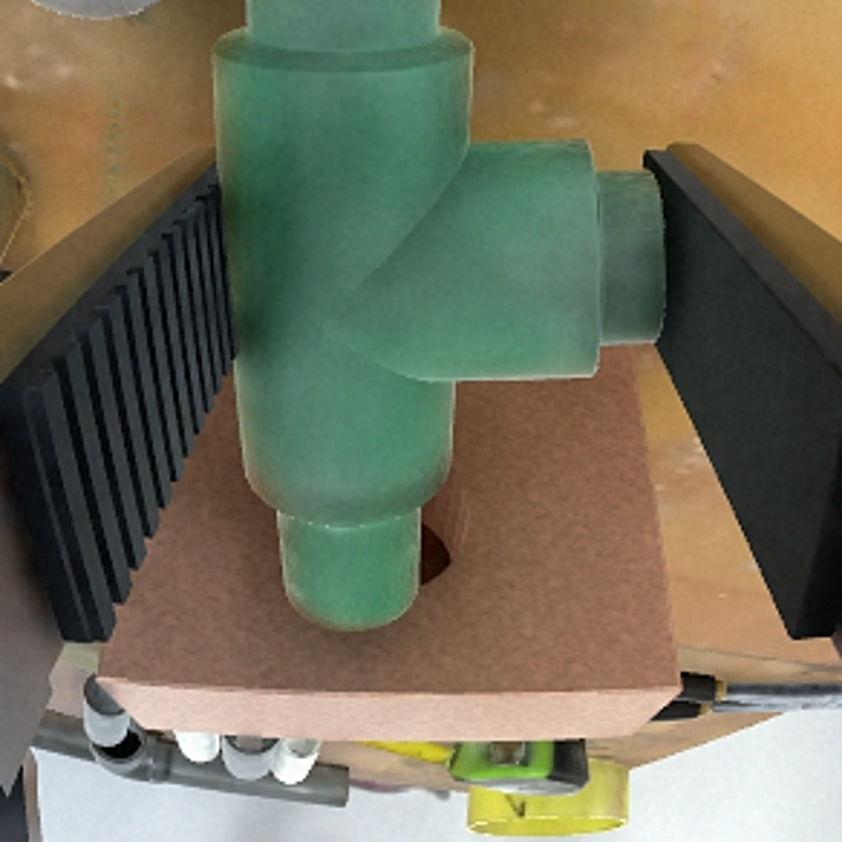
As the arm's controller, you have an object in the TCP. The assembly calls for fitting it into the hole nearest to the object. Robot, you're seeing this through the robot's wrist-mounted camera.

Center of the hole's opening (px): x=377, y=510
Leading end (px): x=351, y=583
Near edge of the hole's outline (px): x=379, y=596
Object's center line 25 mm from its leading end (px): x=345, y=453
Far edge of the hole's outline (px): x=376, y=431
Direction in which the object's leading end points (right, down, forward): [-0.04, 0.86, 0.50]
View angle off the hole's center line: 26°
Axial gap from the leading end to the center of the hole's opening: 5.6 mm
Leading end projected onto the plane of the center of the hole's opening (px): x=352, y=596
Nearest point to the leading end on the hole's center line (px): x=378, y=494
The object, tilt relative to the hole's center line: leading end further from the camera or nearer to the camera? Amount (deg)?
22° nearer
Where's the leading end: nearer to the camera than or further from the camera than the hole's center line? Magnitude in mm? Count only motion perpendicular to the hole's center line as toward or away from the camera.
15.0 mm nearer
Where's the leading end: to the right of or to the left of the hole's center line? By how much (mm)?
4.2 mm left
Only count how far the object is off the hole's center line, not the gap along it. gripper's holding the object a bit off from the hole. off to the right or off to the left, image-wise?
to the left
